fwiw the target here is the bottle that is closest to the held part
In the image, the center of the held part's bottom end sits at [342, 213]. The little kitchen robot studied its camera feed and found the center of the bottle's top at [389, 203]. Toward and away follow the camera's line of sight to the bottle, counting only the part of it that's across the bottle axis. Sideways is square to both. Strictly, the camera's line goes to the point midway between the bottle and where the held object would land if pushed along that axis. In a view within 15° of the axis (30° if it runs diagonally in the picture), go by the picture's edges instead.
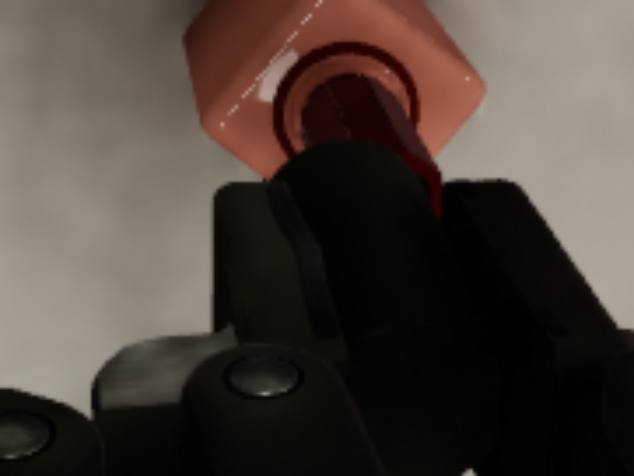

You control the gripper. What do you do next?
Tilt the held part's tail end 7 degrees to the near side, pivoting on its leading end. Move the held part 4.8 mm right and 6.1 mm to the far side. Then push it straight on.
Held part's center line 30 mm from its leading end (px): [397, 379]
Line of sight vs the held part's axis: 29 degrees
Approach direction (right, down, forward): [0.02, -0.25, 0.97]
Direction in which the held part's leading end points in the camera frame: [0.00, -0.37, 0.93]
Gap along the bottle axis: 12.4 mm
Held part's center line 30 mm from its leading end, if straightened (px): [392, 341]
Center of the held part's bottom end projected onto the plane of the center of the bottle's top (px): [325, 172]
